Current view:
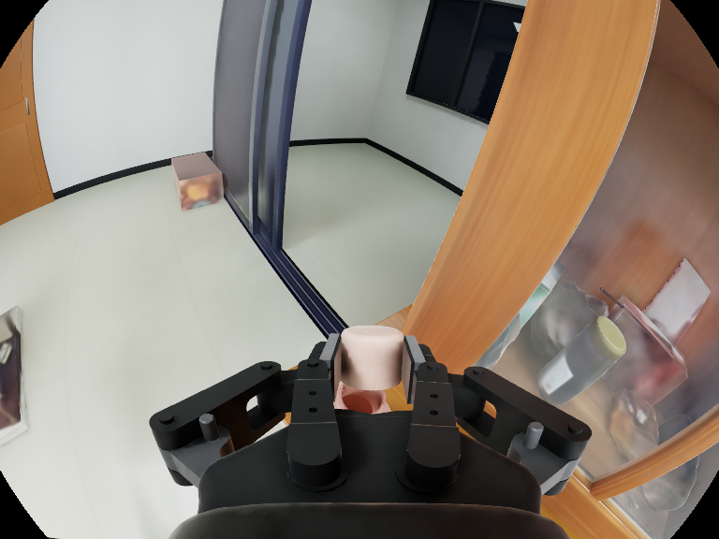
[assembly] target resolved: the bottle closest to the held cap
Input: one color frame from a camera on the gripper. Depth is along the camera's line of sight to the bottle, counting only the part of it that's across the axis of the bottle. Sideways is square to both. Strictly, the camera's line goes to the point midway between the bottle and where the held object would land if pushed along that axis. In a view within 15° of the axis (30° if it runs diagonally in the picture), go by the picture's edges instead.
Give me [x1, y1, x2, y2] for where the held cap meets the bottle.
[330, 290, 470, 430]
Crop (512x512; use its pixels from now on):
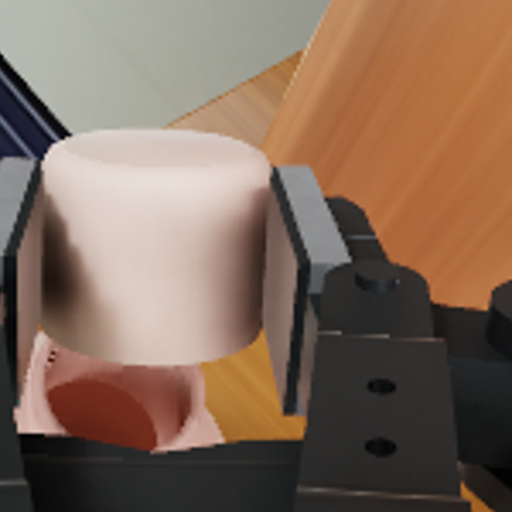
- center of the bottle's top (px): x=120, y=385
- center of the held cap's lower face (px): x=150, y=321
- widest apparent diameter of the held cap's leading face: 222 px
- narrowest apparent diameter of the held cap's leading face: 80 px
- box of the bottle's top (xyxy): [32, 308, 205, 466]
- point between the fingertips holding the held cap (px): x=154, y=238
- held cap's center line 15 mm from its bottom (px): x=154, y=229
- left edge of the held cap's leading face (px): x=43, y=310
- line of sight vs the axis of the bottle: 27 degrees
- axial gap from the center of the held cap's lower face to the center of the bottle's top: 21.2 mm
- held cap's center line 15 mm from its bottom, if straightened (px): x=175, y=273
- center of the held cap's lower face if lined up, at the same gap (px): x=149, y=330
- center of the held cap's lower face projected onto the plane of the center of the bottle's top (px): x=121, y=377
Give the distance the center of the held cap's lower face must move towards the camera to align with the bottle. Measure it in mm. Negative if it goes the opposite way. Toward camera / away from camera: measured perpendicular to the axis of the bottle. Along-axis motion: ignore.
1.5
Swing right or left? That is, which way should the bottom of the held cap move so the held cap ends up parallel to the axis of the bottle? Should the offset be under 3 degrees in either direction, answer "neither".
left
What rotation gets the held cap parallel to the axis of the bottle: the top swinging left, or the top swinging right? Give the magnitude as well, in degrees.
23 degrees right
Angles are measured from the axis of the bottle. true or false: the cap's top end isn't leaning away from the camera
false
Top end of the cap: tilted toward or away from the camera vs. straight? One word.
away
